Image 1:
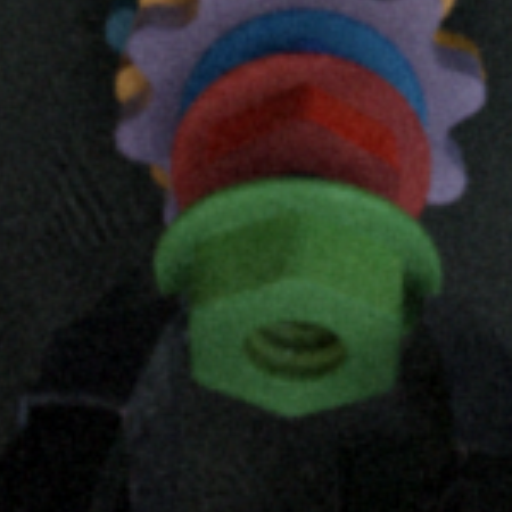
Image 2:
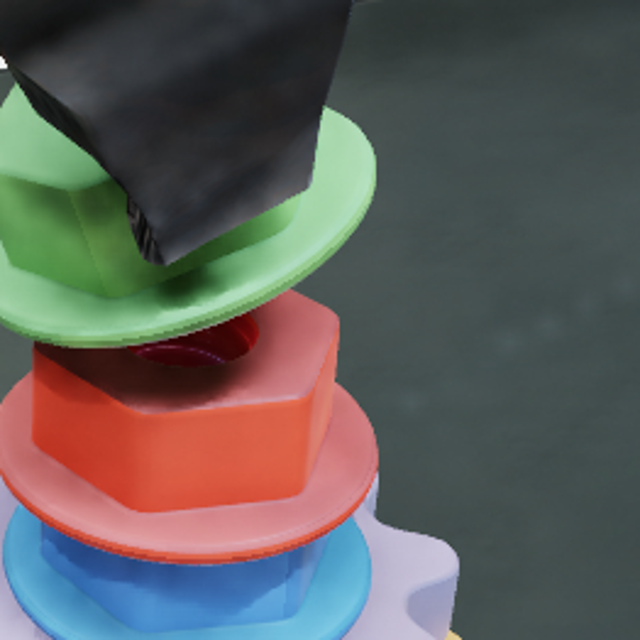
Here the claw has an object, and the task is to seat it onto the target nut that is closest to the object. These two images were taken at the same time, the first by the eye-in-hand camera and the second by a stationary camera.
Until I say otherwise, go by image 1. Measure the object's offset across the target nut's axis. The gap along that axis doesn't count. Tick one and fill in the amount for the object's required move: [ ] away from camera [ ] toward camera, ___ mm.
Toward camera, 1.8 mm
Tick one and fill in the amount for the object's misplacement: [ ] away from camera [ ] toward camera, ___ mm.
Away from camera, 1.8 mm
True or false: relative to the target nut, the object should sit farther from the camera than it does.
False
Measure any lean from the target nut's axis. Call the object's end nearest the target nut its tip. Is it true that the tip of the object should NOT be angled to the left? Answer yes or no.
no
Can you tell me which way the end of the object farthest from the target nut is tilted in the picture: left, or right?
Left
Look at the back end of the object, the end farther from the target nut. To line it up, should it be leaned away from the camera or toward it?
Toward it
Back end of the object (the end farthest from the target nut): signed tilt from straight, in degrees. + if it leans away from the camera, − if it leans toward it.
20°
